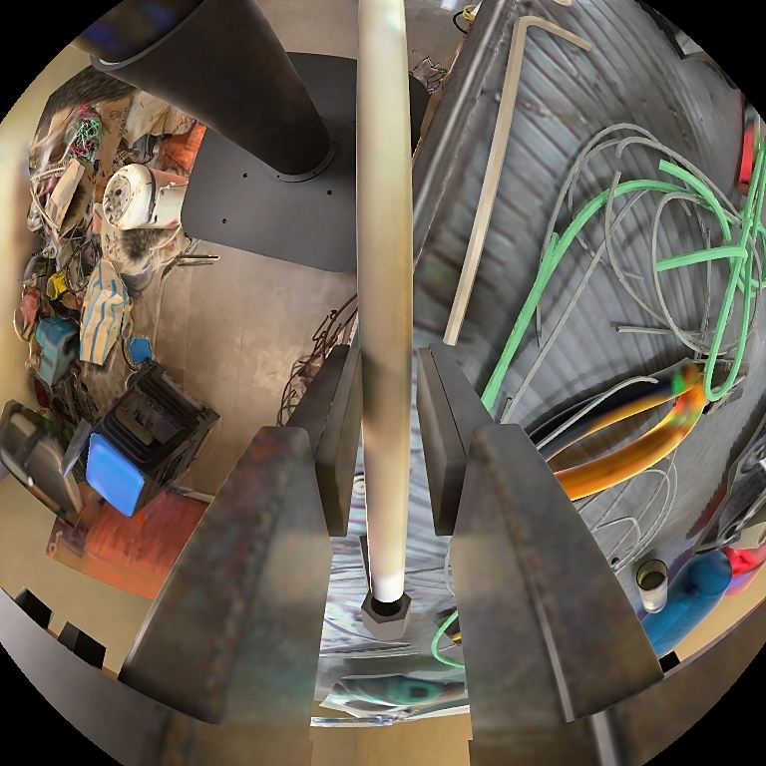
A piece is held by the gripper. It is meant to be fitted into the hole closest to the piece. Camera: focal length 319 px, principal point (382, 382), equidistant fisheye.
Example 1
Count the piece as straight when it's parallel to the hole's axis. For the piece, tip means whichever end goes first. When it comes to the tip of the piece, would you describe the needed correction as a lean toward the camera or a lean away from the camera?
Away
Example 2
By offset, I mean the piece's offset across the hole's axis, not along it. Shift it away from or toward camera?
Away
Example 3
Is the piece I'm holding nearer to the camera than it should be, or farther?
It's nearer than it should be.
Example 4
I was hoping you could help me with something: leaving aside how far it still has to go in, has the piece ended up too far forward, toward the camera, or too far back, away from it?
forward
